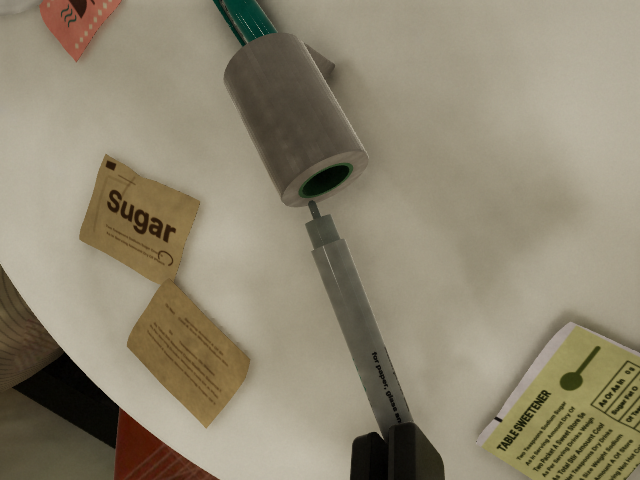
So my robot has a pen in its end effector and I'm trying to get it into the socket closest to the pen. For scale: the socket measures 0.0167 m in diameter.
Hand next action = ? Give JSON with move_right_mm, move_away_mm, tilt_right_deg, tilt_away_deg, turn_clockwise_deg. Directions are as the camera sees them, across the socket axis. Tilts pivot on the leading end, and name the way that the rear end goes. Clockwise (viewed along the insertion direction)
{"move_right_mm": 7.3, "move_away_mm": -2.0, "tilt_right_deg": 7, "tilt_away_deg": -11, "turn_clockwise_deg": 0}
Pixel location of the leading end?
(310, 200)
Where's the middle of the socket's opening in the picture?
(325, 181)
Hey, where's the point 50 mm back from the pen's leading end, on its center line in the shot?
(367, 347)
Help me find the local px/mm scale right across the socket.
3.1
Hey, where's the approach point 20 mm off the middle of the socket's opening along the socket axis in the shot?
(354, 234)
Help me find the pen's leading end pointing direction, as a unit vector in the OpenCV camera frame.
[-0.36, -0.93, 0.07]
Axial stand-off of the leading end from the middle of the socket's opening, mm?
2.6 mm
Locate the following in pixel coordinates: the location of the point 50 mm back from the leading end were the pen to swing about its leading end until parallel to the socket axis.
(384, 343)
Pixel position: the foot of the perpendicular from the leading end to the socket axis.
(329, 187)
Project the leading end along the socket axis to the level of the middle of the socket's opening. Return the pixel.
(307, 193)
